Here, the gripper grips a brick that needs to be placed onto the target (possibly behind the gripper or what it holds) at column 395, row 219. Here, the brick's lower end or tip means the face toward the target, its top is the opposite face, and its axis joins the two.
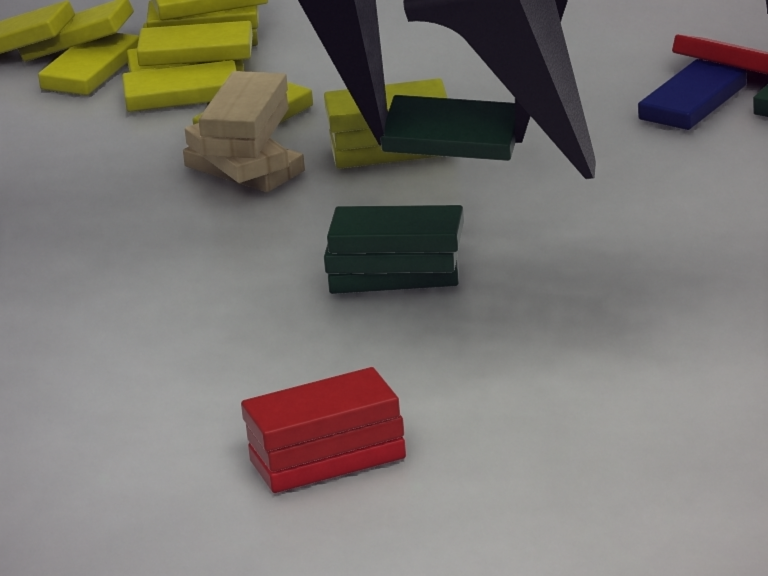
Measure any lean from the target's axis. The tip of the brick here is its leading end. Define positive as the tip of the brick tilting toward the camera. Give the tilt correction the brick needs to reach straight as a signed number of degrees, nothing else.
16
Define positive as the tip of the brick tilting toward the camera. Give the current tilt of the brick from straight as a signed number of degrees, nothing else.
-16
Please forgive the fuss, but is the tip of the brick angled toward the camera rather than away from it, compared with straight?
No
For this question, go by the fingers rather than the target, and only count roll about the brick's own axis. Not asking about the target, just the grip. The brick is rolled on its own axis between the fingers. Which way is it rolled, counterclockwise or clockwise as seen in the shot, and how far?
Clockwise, 7°
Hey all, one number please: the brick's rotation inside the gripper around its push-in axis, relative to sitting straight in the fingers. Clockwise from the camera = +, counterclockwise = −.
7°
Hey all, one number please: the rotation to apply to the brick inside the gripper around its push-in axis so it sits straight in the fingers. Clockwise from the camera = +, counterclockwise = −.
-7°
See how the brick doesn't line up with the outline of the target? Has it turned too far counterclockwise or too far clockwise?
clockwise
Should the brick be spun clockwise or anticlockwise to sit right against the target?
anticlockwise
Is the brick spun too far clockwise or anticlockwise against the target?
clockwise
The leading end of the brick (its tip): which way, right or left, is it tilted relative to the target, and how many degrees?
Right, 2°
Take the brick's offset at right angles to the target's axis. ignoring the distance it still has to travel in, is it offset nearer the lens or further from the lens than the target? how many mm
further from the lens, 4.2 mm
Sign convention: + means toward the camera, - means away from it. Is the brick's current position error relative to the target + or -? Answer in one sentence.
The error is -.
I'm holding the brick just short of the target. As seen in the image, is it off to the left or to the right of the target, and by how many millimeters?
To the right, 20.4 mm
